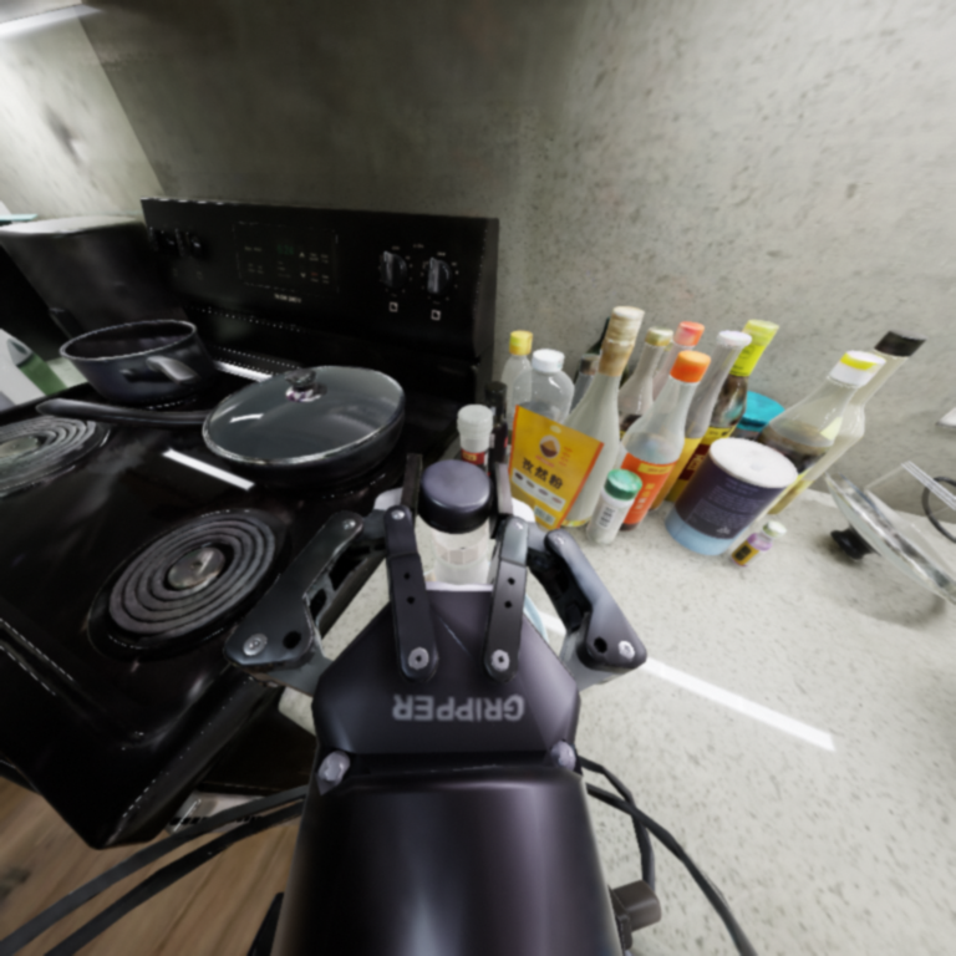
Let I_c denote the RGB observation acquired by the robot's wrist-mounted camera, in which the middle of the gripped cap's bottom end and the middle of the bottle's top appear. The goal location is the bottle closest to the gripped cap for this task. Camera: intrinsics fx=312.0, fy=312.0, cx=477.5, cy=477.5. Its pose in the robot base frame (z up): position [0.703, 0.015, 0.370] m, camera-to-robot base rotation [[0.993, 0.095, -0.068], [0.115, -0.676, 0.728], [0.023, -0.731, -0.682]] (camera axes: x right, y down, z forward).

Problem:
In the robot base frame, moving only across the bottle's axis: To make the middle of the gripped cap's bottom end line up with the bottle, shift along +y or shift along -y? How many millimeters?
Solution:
+y, 4.1 mm
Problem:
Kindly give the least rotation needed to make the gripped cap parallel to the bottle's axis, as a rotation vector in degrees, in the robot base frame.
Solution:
[2, -9, 0]
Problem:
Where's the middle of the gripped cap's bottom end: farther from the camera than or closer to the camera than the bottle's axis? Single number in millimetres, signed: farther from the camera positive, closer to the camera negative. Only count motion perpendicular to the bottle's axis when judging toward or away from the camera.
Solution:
-3.5
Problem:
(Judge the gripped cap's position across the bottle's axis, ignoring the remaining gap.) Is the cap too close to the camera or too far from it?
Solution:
Too close
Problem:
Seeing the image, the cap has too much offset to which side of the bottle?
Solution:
The left
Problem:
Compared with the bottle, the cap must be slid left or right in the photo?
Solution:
Right
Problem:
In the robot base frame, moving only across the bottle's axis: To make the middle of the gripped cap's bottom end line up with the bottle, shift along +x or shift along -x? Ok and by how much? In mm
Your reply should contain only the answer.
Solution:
+x, 2.8 mm
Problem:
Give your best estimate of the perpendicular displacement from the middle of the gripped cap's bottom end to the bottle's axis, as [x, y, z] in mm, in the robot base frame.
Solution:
[2.8, 4.1, 0.0]
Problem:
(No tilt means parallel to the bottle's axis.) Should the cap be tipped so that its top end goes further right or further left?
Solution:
left
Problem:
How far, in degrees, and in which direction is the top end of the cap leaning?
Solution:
9° to the right
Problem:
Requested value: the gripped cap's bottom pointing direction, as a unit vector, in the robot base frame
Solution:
[-0.16, -0.04, -0.99]
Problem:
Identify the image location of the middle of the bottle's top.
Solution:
(460, 526)
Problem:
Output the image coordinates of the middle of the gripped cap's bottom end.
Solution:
(453, 504)
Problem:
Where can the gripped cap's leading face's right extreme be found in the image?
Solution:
(489, 507)
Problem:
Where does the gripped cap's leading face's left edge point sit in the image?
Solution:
(415, 502)
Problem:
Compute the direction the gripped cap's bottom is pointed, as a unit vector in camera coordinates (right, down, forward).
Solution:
[-0.18, 0.73, 0.65]
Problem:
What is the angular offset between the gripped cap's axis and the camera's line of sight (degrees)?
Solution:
43°
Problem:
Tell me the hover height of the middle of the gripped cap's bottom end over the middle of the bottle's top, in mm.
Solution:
23.9 mm
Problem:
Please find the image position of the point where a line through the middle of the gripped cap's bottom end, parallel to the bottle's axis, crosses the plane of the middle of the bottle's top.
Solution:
(454, 531)
